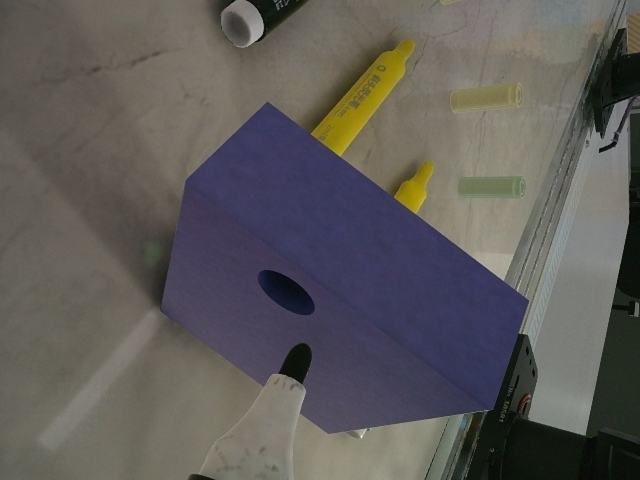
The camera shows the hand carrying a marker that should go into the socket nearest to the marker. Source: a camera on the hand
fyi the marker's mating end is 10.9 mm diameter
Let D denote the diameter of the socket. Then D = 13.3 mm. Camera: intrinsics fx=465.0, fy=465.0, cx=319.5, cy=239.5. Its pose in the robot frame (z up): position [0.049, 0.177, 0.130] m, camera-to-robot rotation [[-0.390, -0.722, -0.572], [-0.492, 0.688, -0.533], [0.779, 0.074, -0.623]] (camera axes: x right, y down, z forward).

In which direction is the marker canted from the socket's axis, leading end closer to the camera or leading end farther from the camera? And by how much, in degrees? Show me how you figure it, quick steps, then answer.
Leading end at (305, 344)
20 mm back along its center line: (256, 456)
If it were straight, that would be at (240, 448)
The difference has a component of 1.5 px closer to the camera
At about 1.01 px/mm, that's 1.5 / 1.01 = 1.5 mm
Its tail end leans asin(1.5 / 20) = 4° that way, so its leading end points farther from the camera
Answer: Farther, 4°
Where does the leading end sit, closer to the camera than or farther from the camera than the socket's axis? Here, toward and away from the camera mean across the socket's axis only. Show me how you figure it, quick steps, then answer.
Leading end at (305, 344), socket at (285, 293)
Gap along the axis ≈ 8.1 mm
Pushed straight in, it lands at (327, 309)
Its miss has a component of 10.5 px closer to the camera
Scale that way ≈ 2.23 px/mm
Offset = 10.5 / 2.23 = 4.7 mm
Answer: Closer
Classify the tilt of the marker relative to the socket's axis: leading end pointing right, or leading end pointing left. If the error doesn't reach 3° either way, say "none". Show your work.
Leading end at (305, 344)
20 mm back along its center line: (256, 456)
If it were straight, that would be at (240, 448)
The difference has a component of 16.8 px right
At about 6.56 px/mm, that's 16.8 / 6.56 = 2.6 mm
Its tail end leans asin(2.6 / 20) = 7° that way, so its leading end points left
Answer: Left
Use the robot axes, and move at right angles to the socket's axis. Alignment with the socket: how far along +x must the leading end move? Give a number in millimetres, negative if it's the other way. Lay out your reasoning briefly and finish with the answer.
Move right ≈ -8.4 mm, along [-0.70, 0.00, 0.72]
Move farther from the camera ≈ 4.7 mm, along [-0.72, 0.00, -0.70]
x: -8.4 × -0.7 + 4.7 × -0.72 = 2.5 mm
Answer: 2.5
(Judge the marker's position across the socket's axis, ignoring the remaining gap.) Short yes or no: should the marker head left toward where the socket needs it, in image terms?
Yes
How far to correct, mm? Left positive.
8.4 mm
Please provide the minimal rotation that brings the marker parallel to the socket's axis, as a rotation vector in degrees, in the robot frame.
[-8, 0, -2]
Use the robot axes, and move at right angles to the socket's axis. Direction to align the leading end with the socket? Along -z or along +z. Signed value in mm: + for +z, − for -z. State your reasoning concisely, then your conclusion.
Move right ≈ -8.4 mm, along [-0.70, 0.00, 0.72]
Move farther from the camera ≈ 4.7 mm, along [-0.72, 0.00, -0.70]
z: -8.4 × 0.72 + 4.7 × -0.7 = -9.3 mm
Answer: -9.3
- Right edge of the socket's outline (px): (313, 312)
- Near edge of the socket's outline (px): (292, 280)
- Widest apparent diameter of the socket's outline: 67 px
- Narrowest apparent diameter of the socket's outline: 28 px
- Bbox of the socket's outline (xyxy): [257, 270, 314, 315]
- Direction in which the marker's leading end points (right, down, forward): [0.36, -0.72, 0.59]
